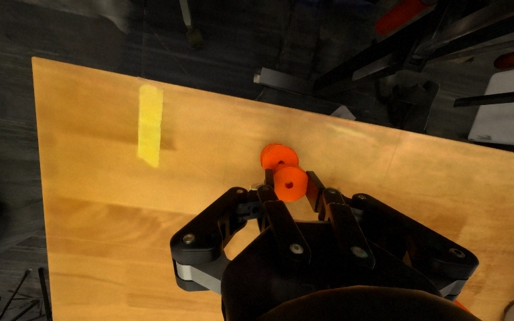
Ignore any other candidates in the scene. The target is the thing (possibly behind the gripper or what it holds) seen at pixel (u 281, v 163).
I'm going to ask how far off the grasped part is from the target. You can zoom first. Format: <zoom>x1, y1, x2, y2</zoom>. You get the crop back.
<zoom>240, 130, 340, 230</zoom>
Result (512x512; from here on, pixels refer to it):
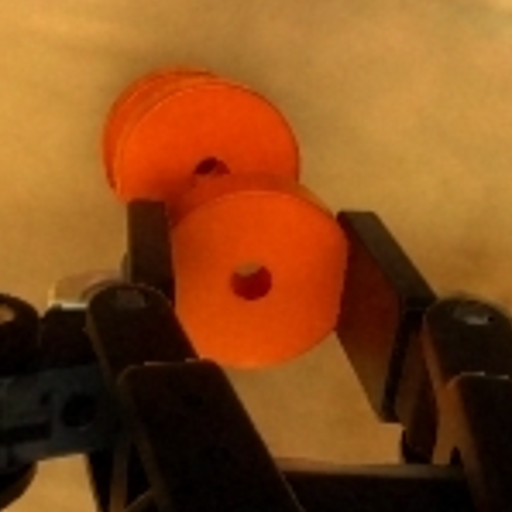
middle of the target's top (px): (210, 174)
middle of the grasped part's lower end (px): (245, 258)
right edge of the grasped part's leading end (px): (342, 260)
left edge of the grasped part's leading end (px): (149, 255)
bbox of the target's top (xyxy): [118, 82, 302, 261]
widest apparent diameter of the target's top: 185 px
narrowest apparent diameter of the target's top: 174 px
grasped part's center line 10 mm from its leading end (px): (253, 282)
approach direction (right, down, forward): [-0.06, -0.22, 0.97]
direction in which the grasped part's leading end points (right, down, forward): [0.03, -0.35, 0.94]
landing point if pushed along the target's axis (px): (233, 241)
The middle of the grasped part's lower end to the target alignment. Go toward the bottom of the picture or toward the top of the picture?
up
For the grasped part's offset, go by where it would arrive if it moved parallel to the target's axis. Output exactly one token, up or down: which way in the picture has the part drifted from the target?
down
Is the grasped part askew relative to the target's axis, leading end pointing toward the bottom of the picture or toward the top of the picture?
up
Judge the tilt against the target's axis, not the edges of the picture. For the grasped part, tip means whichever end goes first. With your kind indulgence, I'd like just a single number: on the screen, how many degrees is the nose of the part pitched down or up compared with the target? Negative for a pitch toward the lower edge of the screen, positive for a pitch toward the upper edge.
+8°
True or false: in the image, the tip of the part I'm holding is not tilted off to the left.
True
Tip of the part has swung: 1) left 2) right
2
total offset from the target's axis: 15.2 mm
